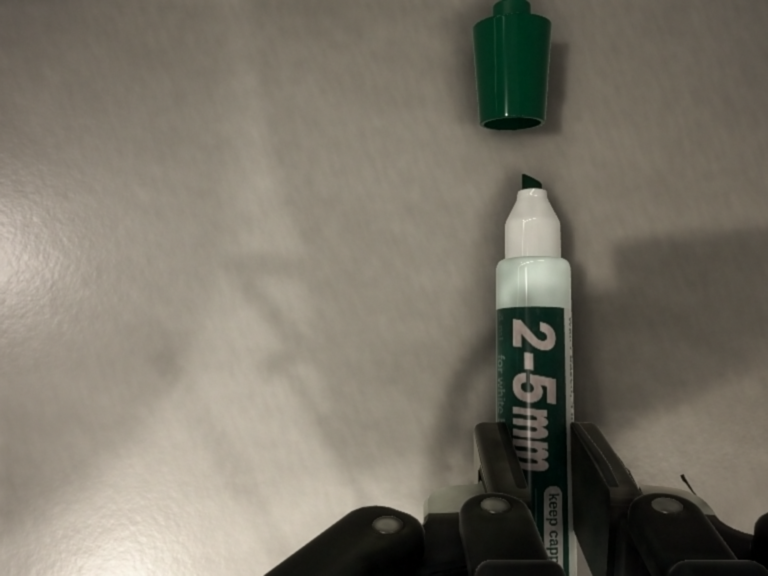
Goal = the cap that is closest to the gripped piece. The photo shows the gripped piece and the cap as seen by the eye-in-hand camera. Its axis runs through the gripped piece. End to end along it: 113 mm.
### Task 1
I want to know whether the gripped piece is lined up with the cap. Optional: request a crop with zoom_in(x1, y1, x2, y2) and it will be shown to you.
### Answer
zoom_in(400, 80, 640, 320)
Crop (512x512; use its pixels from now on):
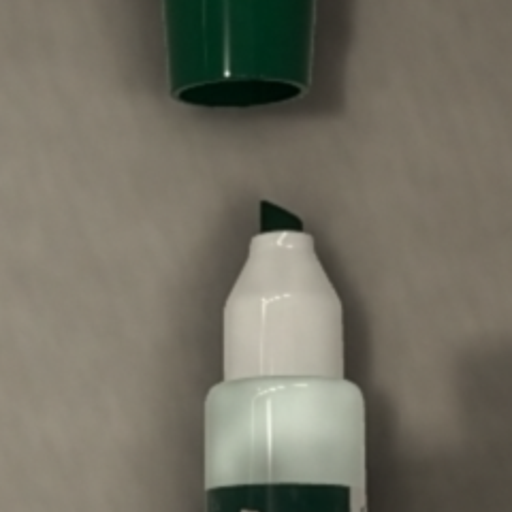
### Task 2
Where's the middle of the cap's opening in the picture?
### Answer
(239, 93)
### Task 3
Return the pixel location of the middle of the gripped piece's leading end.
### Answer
(272, 199)
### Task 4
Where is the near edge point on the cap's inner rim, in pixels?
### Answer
(238, 79)
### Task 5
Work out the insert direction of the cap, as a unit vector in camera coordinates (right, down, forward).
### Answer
[-0.01, -1.00, 0.00]
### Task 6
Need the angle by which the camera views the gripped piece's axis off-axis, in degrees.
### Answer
74°
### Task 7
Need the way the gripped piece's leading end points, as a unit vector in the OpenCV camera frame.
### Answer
[0.01, -0.99, 0.13]
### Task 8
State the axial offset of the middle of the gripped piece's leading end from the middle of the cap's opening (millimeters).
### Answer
11.2 mm
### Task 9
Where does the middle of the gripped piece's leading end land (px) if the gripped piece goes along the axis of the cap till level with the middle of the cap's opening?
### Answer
(272, 101)
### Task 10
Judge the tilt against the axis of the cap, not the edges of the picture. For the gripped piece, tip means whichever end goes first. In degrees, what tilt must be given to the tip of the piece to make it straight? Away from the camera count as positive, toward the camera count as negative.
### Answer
-8°
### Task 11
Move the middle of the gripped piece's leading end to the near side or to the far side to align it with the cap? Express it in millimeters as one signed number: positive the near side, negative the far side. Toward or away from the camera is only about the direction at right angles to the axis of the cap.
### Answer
+4.6
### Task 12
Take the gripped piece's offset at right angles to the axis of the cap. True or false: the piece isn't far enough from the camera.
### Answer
False
